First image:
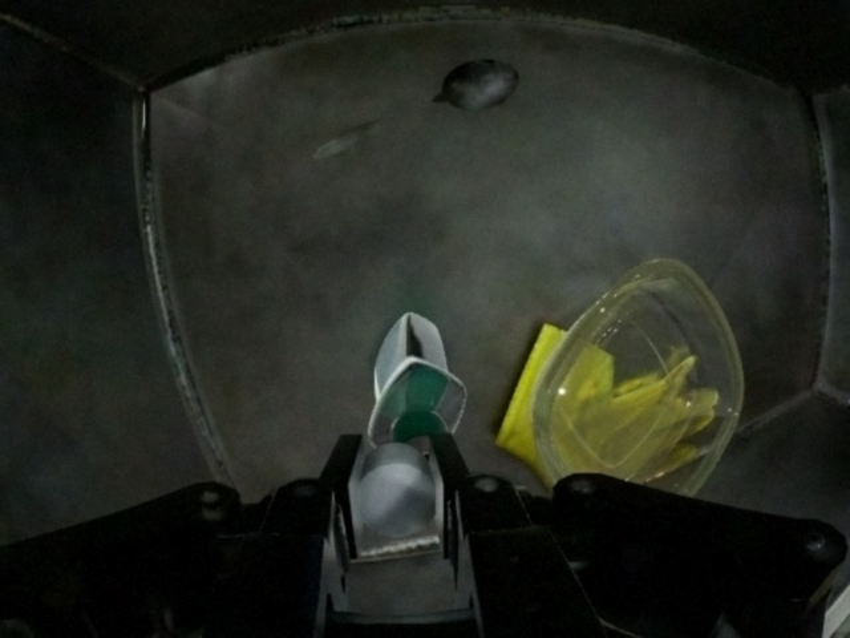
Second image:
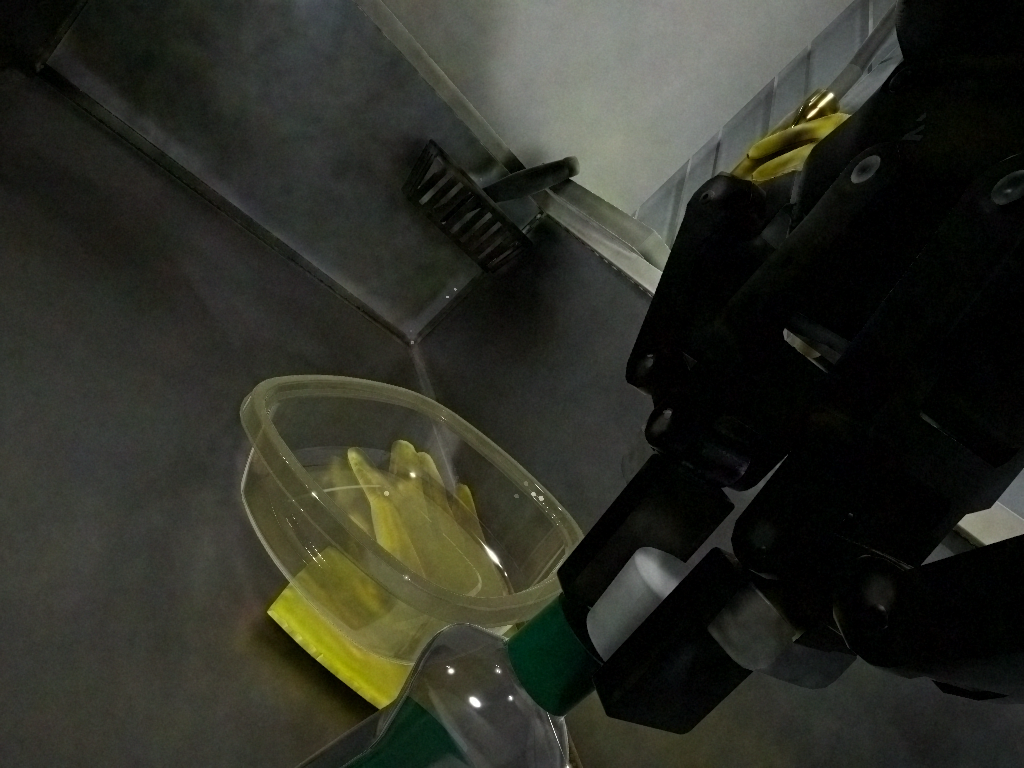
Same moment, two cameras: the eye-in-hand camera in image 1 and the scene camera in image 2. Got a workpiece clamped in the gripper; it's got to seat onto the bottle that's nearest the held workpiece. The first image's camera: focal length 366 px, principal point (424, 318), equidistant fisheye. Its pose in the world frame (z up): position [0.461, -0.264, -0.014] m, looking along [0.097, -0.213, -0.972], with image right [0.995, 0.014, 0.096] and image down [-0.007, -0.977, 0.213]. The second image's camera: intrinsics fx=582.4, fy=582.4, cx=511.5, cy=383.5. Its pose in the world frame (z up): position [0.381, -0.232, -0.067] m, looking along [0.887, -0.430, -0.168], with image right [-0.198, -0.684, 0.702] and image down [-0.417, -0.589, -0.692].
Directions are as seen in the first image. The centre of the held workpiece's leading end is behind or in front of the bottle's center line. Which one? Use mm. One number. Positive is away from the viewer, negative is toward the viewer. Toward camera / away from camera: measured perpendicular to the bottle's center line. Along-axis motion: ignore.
1.2
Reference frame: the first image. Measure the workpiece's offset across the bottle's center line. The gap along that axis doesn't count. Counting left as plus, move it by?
-9.5 mm
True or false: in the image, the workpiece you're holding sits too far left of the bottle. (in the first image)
True
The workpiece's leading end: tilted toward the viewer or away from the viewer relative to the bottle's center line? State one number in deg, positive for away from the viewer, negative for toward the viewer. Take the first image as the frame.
15
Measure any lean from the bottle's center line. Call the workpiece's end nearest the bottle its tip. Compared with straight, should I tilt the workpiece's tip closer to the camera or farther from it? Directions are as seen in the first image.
Closer to the camera.
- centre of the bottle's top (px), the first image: (423, 459)
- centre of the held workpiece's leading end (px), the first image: (395, 476)
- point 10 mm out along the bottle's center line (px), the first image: (426, 477)
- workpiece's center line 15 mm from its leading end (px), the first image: (396, 496)
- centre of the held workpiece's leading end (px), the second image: (632, 649)
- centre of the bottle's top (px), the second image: (590, 629)
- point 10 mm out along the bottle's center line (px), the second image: (622, 601)
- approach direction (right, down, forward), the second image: [-0.70, 0.69, 0.17]
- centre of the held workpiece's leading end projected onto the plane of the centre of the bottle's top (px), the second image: (609, 668)
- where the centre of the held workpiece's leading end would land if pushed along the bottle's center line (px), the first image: (394, 465)
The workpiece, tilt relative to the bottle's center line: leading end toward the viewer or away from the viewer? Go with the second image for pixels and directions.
away
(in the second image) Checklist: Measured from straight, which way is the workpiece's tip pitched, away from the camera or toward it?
The tip is pitched 12° away from the camera.
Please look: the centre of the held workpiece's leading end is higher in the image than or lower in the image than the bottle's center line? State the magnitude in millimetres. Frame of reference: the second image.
lower, 8.5 mm
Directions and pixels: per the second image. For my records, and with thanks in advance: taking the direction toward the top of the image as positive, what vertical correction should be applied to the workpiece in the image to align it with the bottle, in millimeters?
+8.5 mm
